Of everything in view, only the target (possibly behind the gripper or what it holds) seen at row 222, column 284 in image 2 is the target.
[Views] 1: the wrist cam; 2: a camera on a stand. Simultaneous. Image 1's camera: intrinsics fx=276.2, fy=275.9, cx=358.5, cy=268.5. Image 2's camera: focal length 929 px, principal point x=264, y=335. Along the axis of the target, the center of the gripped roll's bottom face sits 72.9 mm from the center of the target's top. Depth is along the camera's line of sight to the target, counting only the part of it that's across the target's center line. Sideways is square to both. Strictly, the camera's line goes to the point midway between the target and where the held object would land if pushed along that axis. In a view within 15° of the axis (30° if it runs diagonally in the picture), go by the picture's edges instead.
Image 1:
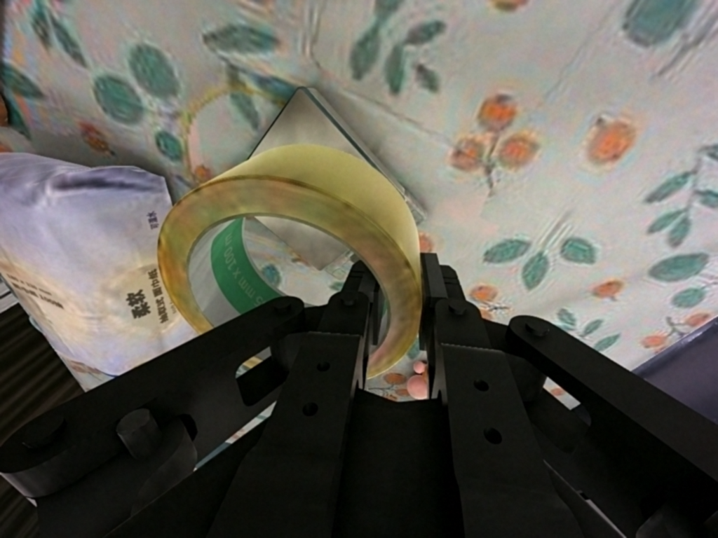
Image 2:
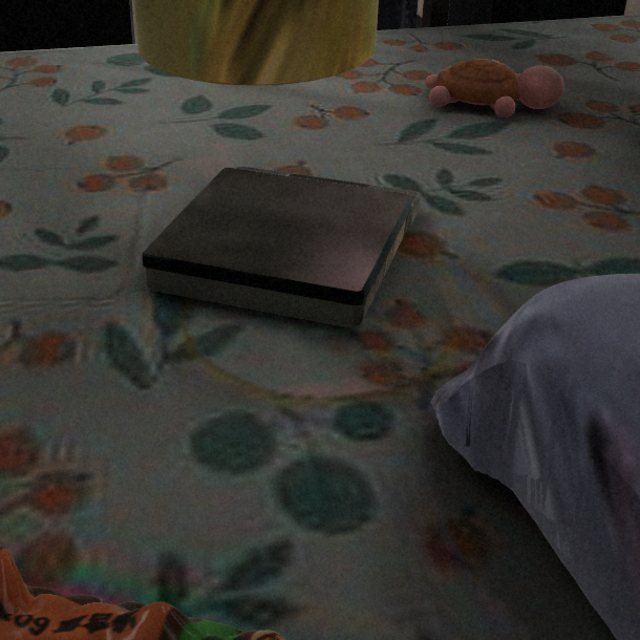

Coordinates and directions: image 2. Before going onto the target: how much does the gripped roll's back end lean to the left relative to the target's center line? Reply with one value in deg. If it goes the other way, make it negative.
0

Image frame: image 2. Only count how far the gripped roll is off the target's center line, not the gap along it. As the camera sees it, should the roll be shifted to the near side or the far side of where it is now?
the near side

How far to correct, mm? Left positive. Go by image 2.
-12.5 mm

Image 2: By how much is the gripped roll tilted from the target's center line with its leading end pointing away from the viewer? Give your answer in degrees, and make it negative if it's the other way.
1

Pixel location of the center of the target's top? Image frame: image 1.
x=311, y=197

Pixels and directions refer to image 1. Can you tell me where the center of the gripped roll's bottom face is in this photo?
x=317, y=250

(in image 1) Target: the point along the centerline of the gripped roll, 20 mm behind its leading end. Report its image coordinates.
x=305, y=274

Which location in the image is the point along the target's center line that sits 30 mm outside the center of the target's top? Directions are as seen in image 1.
x=298, y=215

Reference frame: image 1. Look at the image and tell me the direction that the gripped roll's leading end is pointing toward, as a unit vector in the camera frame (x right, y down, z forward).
[0.15, -0.57, 0.80]

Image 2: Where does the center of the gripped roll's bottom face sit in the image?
x=256, y=45

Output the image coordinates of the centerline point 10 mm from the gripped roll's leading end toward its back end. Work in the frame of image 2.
x=256, y=21

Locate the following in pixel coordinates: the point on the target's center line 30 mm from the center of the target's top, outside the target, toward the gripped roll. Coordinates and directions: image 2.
x=285, y=159

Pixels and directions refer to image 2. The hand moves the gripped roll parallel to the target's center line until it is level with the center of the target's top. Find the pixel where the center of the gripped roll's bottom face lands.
x=257, y=201

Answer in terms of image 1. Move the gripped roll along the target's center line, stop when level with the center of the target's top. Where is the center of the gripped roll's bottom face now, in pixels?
x=344, y=196
